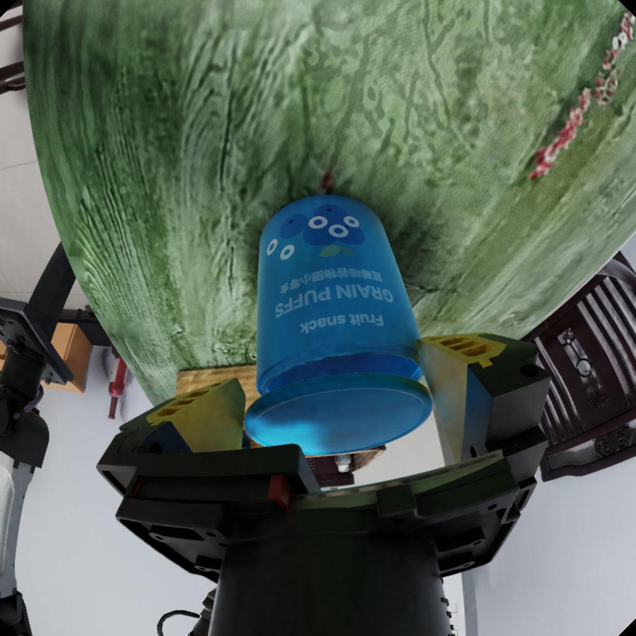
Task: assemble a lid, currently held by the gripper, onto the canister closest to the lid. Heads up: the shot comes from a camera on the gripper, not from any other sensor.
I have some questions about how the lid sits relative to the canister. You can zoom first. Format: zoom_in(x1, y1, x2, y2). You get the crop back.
zoom_in(210, 290, 490, 570)
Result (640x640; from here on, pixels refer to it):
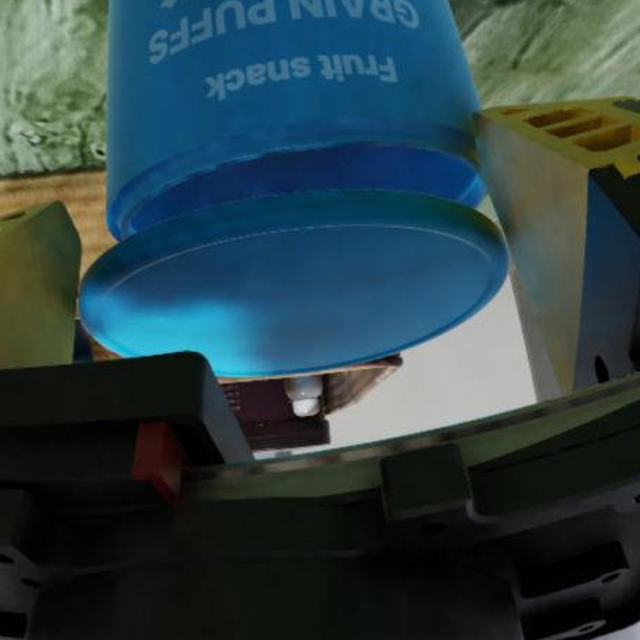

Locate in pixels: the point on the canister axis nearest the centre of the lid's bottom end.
(316, 293)

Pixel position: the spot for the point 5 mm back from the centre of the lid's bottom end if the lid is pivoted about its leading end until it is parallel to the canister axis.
(298, 318)

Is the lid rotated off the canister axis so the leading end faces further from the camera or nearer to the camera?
Further

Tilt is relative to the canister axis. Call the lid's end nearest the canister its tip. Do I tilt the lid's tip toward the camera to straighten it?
Yes.

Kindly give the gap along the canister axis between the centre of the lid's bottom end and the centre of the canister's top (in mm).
17 mm

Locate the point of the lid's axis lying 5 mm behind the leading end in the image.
(298, 317)

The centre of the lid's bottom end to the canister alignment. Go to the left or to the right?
Right

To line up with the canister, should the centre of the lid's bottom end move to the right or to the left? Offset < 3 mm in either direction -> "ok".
Right

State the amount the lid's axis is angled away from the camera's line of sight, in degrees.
68°

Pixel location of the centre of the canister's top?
(307, 227)

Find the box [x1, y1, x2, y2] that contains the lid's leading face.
[80, 187, 504, 361]

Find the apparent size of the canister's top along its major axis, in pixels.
372 px

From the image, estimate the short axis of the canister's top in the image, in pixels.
130 px

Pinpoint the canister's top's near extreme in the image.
(299, 145)

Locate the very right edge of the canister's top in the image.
(486, 198)

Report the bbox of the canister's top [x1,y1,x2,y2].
[120, 142, 488, 279]

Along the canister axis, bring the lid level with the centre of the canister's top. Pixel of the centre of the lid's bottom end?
(287, 232)

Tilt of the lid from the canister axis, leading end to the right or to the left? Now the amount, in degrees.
0°

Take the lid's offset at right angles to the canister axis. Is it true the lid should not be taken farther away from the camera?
Yes

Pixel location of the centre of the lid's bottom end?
(295, 298)

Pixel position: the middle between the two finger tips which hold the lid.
(266, 183)

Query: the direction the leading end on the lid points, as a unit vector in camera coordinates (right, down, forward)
[-0.07, -0.75, 0.66]

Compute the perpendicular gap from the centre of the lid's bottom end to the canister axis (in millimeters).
5 mm
